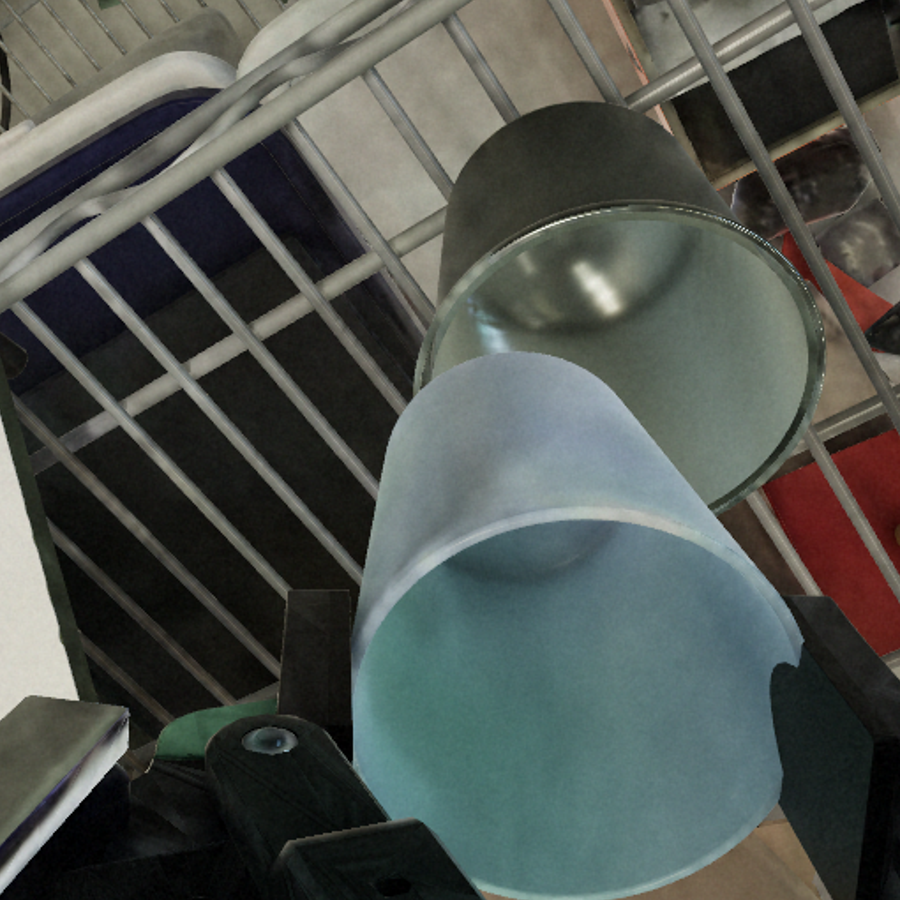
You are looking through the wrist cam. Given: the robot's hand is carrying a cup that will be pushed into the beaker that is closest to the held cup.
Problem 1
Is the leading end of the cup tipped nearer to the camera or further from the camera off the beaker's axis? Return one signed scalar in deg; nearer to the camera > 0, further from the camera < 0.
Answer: -13
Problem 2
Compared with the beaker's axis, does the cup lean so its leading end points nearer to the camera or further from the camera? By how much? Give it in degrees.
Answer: further, 13°
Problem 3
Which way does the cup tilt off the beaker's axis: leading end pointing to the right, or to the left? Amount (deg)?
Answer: left, 3°
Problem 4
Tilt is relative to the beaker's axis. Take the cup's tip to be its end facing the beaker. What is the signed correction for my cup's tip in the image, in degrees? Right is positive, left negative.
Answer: 3°
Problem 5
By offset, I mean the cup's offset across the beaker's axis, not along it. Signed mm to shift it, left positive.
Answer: -19.8 mm
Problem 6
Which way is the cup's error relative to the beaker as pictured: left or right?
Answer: Left
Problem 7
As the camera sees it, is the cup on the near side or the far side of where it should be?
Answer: the near side
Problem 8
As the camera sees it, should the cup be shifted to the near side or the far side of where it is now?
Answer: the far side
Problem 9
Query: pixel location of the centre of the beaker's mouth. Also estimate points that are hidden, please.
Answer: (617, 391)
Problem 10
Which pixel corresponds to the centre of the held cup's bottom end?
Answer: (511, 469)
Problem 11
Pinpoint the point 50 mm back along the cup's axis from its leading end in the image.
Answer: (555, 634)
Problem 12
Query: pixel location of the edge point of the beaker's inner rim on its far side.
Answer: (644, 537)
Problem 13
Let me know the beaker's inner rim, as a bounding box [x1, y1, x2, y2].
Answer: [421, 213, 817, 541]
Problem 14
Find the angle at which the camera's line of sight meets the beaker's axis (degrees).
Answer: 35°
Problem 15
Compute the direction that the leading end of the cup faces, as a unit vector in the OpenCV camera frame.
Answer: [0.03, -0.42, 0.91]
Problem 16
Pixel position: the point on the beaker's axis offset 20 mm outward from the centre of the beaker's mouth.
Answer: (634, 456)
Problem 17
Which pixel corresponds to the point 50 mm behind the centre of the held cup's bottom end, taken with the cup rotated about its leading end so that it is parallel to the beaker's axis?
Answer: (547, 705)
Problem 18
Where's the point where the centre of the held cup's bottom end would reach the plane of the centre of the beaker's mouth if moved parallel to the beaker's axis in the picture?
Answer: (490, 332)
